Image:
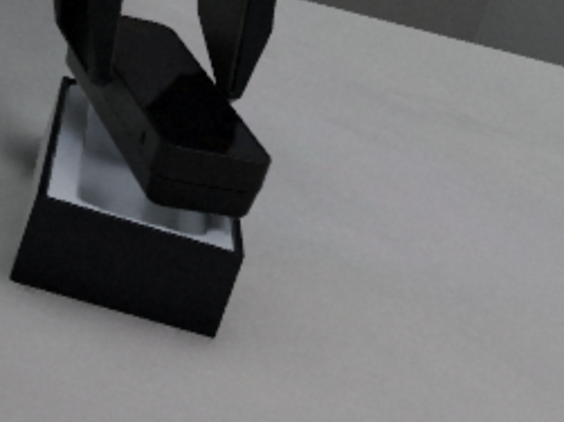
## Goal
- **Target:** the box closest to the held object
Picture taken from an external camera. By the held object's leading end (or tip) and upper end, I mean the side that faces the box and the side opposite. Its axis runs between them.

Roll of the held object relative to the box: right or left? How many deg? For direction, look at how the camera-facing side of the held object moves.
right, 17.6 degrees
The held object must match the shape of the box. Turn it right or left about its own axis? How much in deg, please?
left, 17.6 degrees
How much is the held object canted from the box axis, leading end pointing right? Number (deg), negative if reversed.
0.8
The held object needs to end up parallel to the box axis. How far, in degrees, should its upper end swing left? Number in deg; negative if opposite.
-0.8
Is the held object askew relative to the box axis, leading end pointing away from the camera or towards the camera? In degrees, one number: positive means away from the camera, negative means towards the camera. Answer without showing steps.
4.0
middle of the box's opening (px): (145, 156)
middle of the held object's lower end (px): (149, 137)
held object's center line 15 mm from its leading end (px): (168, 80)
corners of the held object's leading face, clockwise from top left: (60, 61), (151, 78), (251, 223), (148, 207)
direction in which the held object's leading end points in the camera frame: [-0.35, 0.89, 0.30]
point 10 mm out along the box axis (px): (158, 119)
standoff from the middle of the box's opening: 5 mm
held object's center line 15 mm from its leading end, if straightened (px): (169, 80)
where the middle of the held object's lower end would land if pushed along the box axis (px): (143, 156)
